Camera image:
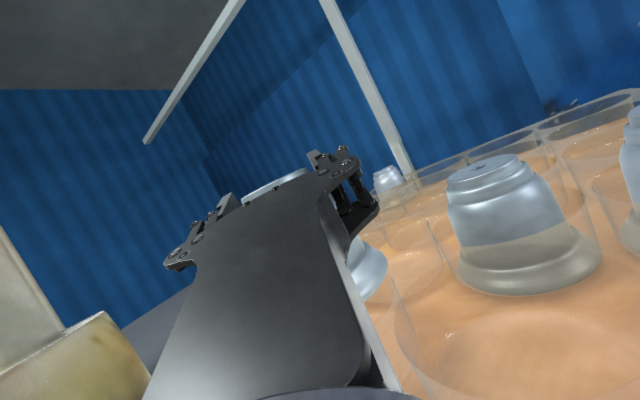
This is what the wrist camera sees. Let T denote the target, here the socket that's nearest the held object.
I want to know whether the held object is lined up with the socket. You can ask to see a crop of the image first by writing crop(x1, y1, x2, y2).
crop(230, 110, 520, 400)
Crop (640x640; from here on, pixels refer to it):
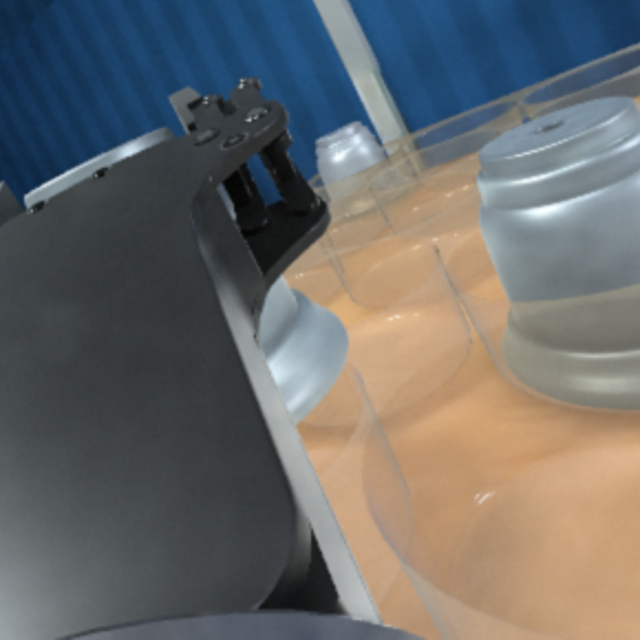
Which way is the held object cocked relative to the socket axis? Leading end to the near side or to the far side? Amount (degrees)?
0°
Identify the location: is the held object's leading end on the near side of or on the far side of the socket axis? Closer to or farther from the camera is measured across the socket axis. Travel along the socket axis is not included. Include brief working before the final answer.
Leading end at (215, 391), socket at (220, 433)
Gap along the axis ≈ 16.7 mm
Pushed straight in, it lands at (238, 435)
Its miss has a component of 10.8 px to the near side
Scale that way ≈ 1.44 px/mm
Offset = 10.8 / 1.44 = 7.5 mm
So: near side
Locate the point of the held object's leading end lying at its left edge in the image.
(84, 466)
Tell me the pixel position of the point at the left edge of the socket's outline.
(82, 515)
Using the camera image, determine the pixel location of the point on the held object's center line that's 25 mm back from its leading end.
(180, 323)
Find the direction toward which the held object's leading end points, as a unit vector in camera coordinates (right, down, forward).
[0.45, 0.89, 0.09]
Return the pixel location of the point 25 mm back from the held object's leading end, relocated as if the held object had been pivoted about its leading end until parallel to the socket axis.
(180, 323)
